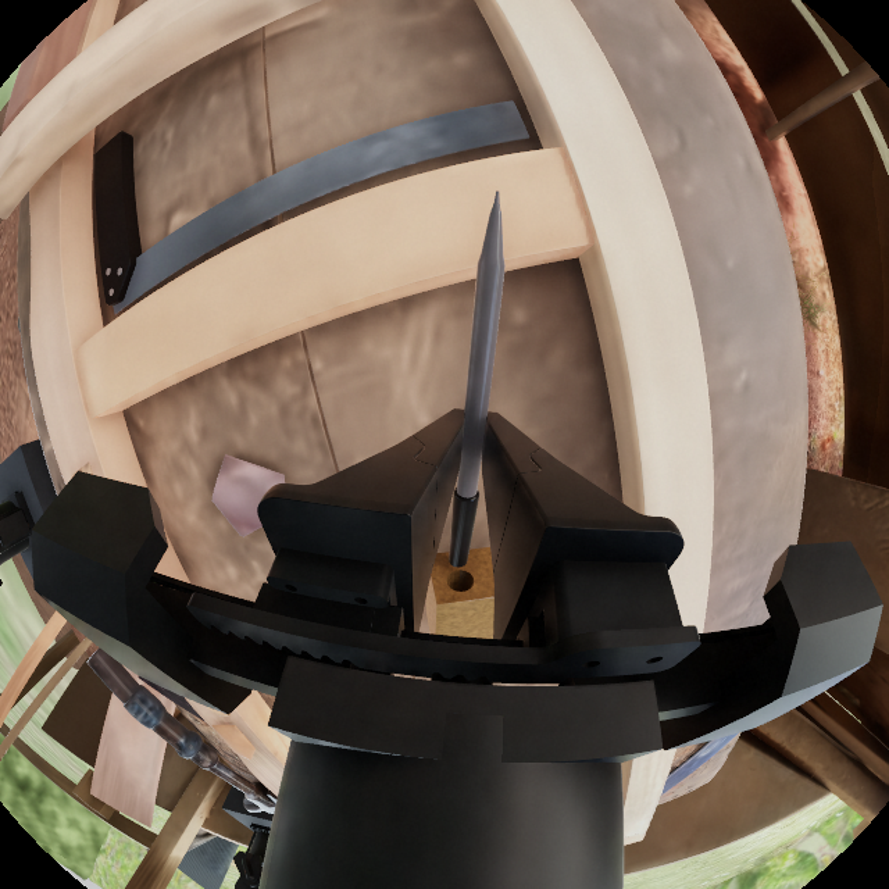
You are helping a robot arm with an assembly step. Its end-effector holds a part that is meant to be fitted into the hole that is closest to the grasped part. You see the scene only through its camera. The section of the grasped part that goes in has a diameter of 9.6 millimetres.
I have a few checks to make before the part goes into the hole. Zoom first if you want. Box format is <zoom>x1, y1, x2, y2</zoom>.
<zoom>400, 500, 540, 640</zoom>
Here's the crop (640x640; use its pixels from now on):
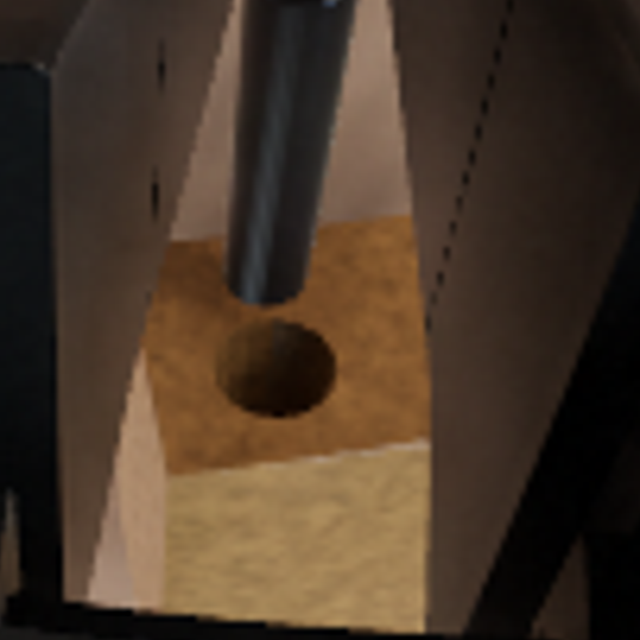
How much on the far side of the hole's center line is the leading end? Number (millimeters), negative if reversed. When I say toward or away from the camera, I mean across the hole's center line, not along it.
7
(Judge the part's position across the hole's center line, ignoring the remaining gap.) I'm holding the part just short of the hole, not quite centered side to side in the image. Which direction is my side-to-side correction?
Rightward.
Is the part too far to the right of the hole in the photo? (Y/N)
N
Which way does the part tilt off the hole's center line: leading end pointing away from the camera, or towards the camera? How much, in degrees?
2° away
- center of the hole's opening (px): (275, 367)
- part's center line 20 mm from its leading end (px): (281, 149)
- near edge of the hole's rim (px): (269, 418)
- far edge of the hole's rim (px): (280, 319)
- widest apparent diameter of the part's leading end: 85 px
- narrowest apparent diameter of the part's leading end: 66 px
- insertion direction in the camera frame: [-0.04, 0.83, 0.56]
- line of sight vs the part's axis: 37°
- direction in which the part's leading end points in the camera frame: [-0.05, 0.81, 0.58]
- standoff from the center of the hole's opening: 4 mm
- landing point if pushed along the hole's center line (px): (260, 310)
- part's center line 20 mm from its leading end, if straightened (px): (278, 145)
